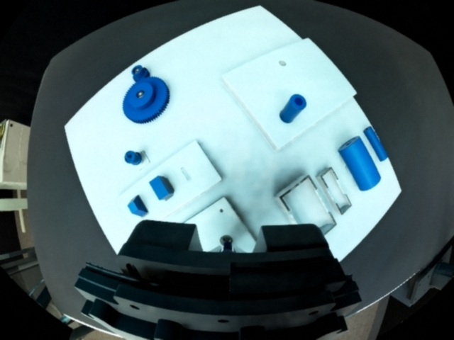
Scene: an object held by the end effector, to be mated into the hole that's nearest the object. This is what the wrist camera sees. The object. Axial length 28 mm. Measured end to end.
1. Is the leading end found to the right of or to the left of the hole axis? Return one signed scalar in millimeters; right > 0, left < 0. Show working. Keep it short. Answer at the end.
Leading end at (227, 244), hole at (226, 240)
Gap along the axis ≈ 1.8 mm
Pushed straight in, it lands at (227, 244)
Its miss has a component of 1.7 px right
Scale that way ≈ 0.98 px/mm
Offset = 1.7 / 0.98 = 1.7 mm
Answer: 1.7

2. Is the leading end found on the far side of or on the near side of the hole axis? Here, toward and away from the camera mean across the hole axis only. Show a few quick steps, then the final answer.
Leading end at (227, 244), hole at (226, 240)
Gap along the axis ≈ 1.8 mm
Pushed straight in, it lands at (227, 244)
Its miss has a component of 3.4 px to the far side
Scale that way ≈ 0.9 px/mm
Offset = 3.4 / 0.9 = 3.8 mm
Answer: Far side

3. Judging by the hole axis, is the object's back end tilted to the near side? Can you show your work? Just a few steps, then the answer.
If it were straight, the object would be seen about 19° from end-on
It's seen about 28° from end-on
Its back end leans 28 - 19 = 9° to the far side, so its leading end points to the near side
Answer: No

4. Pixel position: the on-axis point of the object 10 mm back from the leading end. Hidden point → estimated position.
(227, 249)

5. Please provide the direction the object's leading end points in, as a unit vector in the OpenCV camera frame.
[0.02, -0.06, 1.00]

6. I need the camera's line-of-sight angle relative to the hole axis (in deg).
18°
